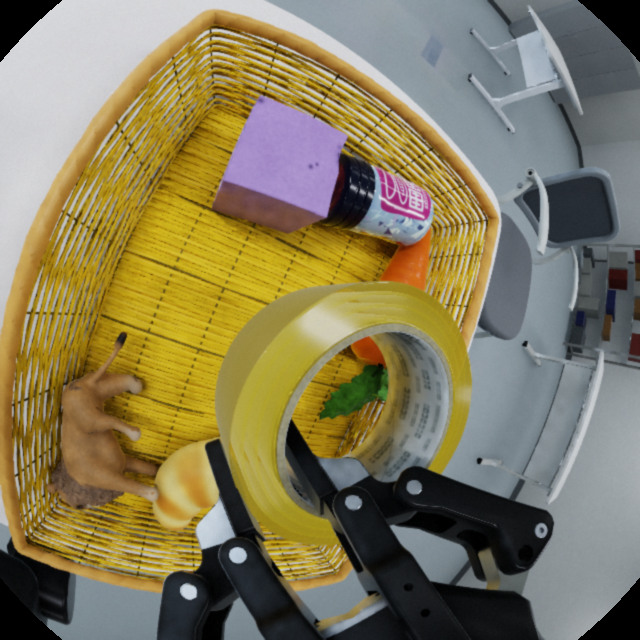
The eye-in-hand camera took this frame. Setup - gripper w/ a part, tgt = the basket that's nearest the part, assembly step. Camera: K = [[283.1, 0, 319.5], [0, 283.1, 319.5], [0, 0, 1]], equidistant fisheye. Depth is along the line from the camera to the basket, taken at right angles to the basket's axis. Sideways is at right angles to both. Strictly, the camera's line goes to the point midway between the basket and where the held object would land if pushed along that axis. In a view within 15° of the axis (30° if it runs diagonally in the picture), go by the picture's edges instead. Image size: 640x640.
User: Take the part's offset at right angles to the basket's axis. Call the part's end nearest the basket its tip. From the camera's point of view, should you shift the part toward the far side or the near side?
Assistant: The near side

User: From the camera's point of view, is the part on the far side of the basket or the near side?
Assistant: The far side

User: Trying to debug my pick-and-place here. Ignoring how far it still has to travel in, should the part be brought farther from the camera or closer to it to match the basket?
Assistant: Closer

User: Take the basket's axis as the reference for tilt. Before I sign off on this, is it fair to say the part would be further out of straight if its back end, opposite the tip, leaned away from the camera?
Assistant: No

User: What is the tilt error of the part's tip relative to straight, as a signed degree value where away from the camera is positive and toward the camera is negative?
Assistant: +3°
